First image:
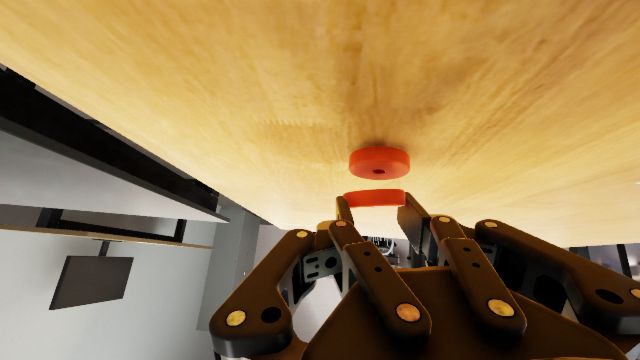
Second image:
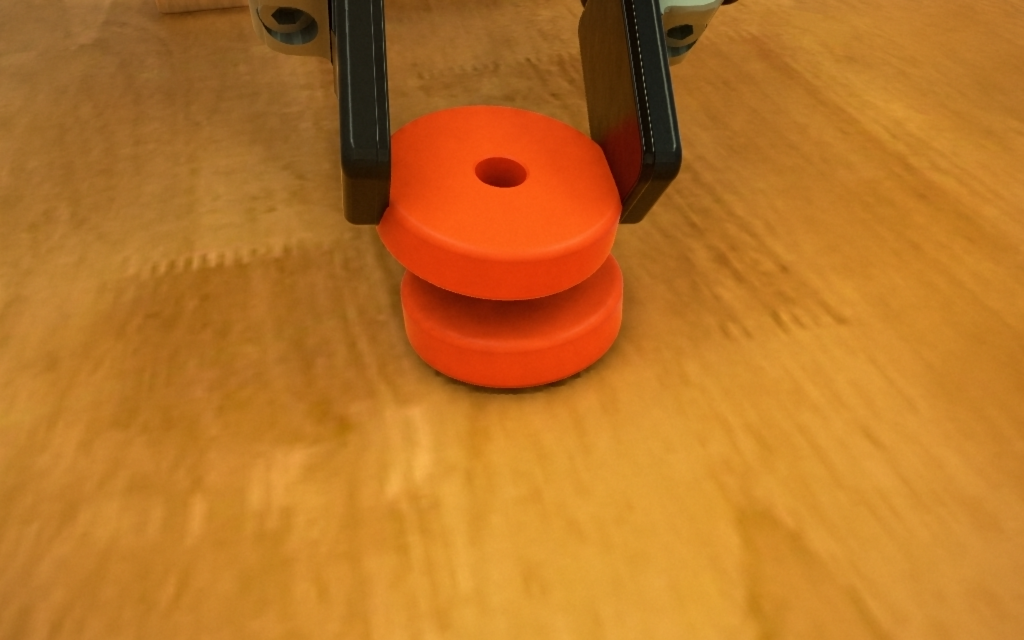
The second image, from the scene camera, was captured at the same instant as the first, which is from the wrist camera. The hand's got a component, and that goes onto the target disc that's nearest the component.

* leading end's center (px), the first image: (373, 191)
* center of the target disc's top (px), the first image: (378, 171)
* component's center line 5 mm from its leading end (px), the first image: (373, 199)
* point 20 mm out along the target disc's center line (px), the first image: (377, 203)
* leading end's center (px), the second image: (494, 220)
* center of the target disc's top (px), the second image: (511, 274)
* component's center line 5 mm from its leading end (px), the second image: (498, 194)
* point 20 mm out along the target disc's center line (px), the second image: (505, 167)
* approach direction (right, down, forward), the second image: [0.04, 0.79, 0.61]
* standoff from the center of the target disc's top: 12.5 mm
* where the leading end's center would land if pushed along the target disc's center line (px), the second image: (498, 285)
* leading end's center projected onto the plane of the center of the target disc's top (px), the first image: (373, 172)
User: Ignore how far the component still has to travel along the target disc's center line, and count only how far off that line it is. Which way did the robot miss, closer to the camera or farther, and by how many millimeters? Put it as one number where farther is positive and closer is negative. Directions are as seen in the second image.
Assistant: -3.0 mm
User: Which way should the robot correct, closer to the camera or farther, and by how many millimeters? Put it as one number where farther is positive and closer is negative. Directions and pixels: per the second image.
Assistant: +3.0 mm
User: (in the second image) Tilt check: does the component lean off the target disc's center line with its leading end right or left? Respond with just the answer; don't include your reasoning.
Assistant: left
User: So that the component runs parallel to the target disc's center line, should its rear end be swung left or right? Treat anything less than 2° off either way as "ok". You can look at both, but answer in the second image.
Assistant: left
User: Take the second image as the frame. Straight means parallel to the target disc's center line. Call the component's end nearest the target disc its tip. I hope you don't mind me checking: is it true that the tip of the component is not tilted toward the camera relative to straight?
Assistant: Yes
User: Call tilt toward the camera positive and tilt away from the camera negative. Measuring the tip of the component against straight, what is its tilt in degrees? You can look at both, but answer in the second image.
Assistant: -8°
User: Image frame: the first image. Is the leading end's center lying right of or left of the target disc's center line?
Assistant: left
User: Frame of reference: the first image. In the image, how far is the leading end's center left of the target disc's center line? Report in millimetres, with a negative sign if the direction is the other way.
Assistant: 3.0
